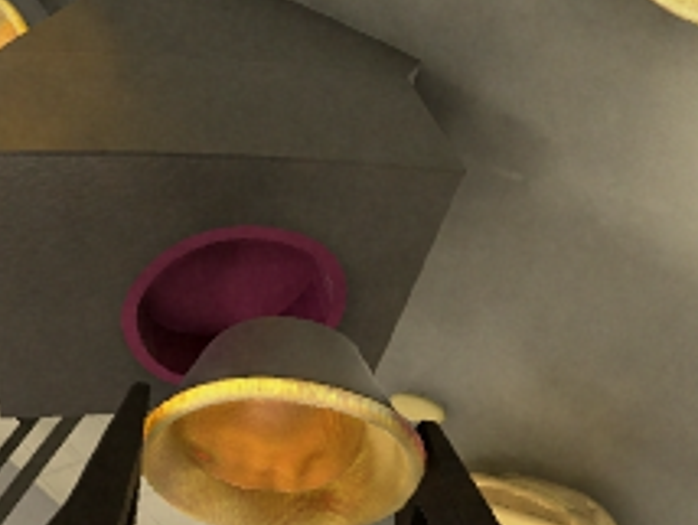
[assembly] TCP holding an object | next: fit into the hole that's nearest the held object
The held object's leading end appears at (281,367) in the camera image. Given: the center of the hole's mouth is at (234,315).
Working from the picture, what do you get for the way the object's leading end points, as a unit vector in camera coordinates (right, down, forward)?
[0.01, -0.81, 0.59]
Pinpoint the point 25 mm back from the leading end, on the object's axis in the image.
(277,480)
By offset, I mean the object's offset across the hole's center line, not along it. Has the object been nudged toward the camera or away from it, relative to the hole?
Toward it
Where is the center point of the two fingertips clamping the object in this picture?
(282,420)
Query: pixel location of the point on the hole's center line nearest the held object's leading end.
(254,401)
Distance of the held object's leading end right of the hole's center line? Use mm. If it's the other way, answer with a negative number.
6.7
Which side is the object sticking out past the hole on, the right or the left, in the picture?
right
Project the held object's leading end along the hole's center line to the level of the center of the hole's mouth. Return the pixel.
(257,280)
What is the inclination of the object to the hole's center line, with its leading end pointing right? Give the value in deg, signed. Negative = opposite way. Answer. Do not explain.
13
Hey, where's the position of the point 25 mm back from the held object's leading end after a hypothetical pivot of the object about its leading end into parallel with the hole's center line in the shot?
(310,477)
